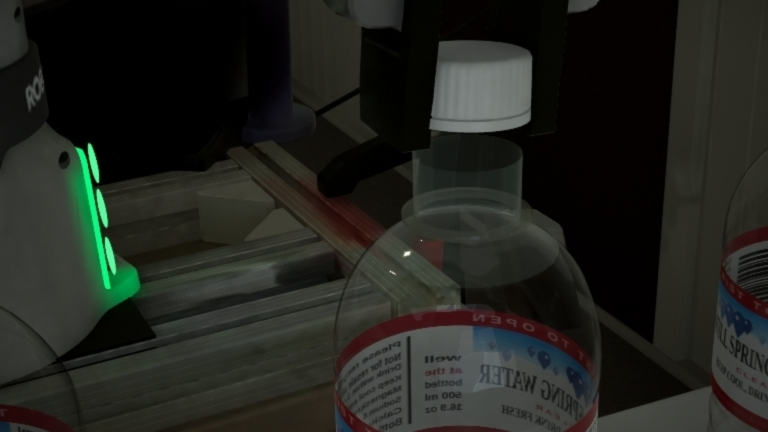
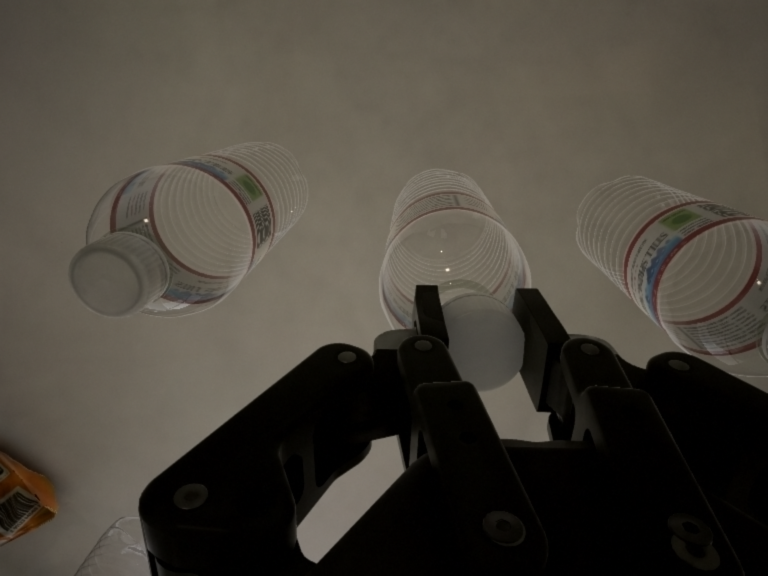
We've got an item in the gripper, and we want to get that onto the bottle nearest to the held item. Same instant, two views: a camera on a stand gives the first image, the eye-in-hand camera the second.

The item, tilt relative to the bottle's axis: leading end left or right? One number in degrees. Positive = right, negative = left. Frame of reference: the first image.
-1
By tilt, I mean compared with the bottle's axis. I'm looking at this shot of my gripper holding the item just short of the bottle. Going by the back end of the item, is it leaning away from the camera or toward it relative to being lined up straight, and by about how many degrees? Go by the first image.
Away from the camera, 5°
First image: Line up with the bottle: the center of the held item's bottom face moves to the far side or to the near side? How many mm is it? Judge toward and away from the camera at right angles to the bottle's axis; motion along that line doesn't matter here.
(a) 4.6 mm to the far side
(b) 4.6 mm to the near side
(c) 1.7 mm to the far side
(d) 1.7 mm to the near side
b
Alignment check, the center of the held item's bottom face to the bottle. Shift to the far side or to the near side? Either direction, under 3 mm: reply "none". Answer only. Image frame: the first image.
Near side
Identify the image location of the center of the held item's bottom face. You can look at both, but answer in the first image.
(466, 116)
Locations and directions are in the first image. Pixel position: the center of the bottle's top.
(466, 210)
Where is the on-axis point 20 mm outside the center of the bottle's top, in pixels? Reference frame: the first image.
(467, 125)
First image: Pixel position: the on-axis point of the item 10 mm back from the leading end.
(467, 72)
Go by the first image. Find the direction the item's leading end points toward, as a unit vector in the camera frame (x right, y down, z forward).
[0.00, 0.95, 0.32]
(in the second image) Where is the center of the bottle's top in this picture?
(459, 319)
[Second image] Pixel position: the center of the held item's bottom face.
(472, 333)
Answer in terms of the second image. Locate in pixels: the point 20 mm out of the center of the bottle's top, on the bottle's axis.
(464, 343)
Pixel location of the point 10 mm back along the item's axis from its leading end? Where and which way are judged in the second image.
(478, 345)
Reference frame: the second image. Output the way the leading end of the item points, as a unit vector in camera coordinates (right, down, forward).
[0.00, -0.29, 0.96]
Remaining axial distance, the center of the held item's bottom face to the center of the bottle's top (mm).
20.5 mm
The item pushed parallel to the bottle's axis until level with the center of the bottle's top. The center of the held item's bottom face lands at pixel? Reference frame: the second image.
(466, 309)
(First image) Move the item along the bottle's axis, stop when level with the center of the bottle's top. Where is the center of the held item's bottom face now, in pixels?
(466, 202)
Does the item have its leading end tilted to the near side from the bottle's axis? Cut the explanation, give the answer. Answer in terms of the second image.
No
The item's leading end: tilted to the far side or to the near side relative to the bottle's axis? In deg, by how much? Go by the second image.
Far side, 2°
